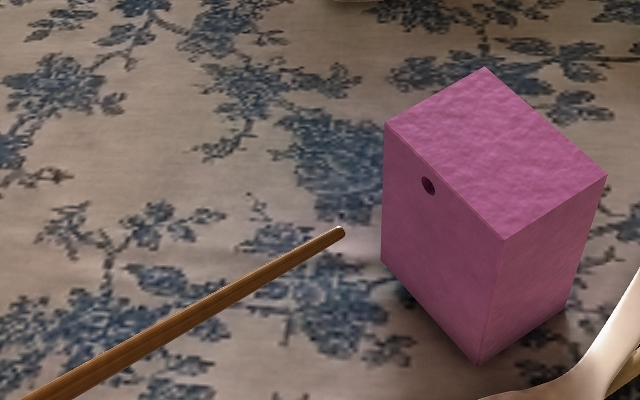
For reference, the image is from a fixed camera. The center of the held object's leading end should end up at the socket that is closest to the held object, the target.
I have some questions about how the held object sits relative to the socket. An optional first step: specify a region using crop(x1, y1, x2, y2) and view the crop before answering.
crop(230, 80, 450, 300)
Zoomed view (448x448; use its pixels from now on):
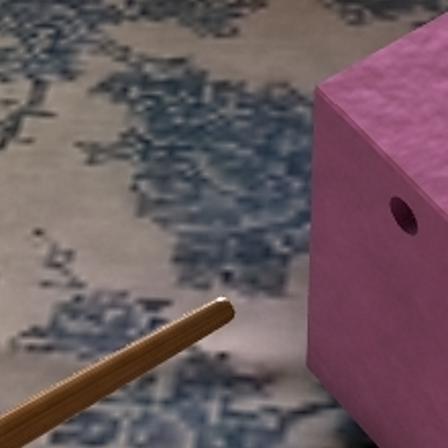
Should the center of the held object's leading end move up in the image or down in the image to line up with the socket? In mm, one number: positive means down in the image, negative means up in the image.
1.3
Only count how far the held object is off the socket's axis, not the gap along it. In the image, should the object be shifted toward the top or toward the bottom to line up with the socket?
Toward the bottom
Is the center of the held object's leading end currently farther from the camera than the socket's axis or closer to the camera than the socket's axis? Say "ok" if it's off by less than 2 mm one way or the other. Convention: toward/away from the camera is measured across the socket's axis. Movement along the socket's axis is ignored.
Closer
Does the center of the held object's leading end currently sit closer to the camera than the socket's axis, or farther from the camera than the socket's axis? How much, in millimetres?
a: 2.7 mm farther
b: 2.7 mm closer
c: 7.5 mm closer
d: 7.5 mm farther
b
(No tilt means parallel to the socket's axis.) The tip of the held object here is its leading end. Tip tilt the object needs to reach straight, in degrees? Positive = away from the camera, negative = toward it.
+8°
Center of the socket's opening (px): (403, 216)
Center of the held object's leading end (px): (230, 306)
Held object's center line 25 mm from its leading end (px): (32, 418)
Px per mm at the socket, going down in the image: 8.7
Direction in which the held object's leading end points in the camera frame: [0.86, -0.48, 0.19]
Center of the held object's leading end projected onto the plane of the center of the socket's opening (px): (406, 201)
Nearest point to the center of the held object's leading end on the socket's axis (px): (229, 320)
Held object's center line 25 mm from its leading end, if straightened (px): (39, 419)
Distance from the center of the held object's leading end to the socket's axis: 3.0 mm
